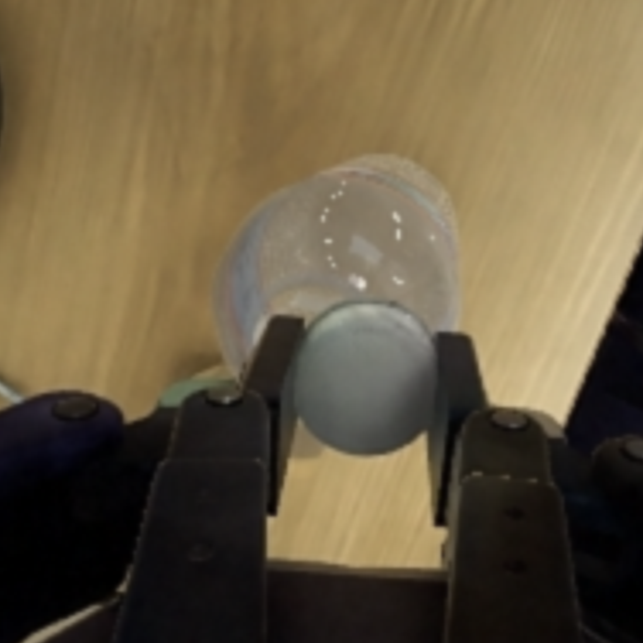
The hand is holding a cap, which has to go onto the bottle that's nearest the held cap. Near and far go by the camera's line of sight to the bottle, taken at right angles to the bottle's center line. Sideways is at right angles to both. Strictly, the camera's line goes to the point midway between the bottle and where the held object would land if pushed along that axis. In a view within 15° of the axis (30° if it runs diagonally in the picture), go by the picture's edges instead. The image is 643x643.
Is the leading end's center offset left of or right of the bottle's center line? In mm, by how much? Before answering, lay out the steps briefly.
Leading end at x=367, y=368, bottle at x=305, y=356
Gap along the axis ≈ 6.3 mm
Pushed straight on, it lands at x=370, y=358
Its miss has a component of 59.9 px right
Scale that way ≈ 4.92 px/mm
Offset = 59.9 / 4.92 = 12.2 mm
So: right, 12.2 mm
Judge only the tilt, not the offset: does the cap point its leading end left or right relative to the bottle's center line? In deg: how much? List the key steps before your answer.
Leading end at x=367, y=368
10 mm back along its center line: x=367, y=385
If it were straight, that would be at x=362, y=384
The difference has a component of 4.9 px right
At about 5.42 px/mm, that's 4.9 / 5.42 = 0.9 mm
Its back end leans asin(0.9 / 10) = 5° that way, so its leading end points left
So: left, 5 deg
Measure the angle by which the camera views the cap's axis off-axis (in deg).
19 deg
